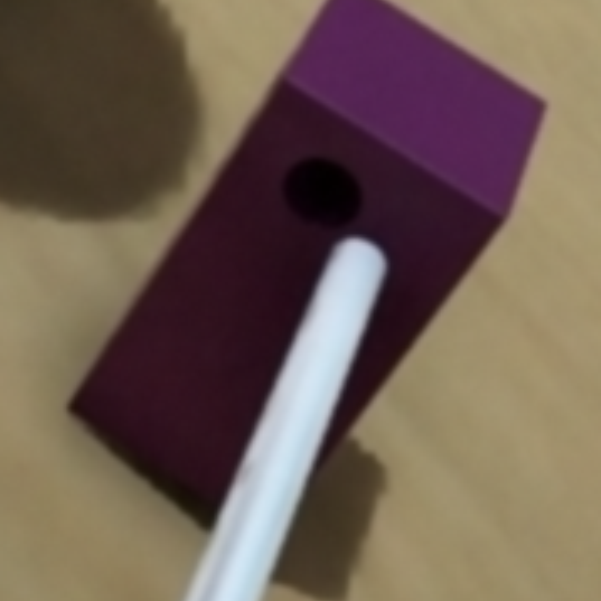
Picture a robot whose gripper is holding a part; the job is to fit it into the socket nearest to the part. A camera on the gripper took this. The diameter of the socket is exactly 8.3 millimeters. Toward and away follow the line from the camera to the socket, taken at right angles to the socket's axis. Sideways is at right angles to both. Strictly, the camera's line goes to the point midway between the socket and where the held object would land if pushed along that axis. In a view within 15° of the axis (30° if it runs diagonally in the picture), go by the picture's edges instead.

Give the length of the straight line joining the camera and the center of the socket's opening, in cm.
21.7 cm

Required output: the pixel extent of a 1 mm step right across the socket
9.8

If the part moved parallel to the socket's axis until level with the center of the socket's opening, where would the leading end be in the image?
(362, 254)

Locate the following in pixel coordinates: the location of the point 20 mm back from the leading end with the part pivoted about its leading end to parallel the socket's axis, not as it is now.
(303, 388)

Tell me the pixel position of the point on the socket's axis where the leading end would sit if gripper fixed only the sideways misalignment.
(317, 202)

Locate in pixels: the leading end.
(358, 263)

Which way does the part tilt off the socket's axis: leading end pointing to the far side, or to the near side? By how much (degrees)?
0°

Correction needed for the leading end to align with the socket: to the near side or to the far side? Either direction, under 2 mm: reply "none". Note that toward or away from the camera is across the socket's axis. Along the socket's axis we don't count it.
near side

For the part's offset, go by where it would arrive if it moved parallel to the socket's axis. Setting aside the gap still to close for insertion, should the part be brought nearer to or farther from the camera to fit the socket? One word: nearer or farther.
nearer

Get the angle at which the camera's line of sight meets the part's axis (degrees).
38

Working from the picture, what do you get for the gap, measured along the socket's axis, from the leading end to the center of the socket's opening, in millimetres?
2

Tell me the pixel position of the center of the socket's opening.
(322, 193)

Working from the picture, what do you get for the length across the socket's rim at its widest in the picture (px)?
82

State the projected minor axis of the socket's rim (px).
67

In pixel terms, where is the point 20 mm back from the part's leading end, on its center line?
(307, 390)

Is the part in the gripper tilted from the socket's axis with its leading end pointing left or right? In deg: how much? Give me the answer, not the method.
1° left

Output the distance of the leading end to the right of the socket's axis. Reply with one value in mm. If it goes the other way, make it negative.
6

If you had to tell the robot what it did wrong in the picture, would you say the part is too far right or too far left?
I'd say it's too far right.
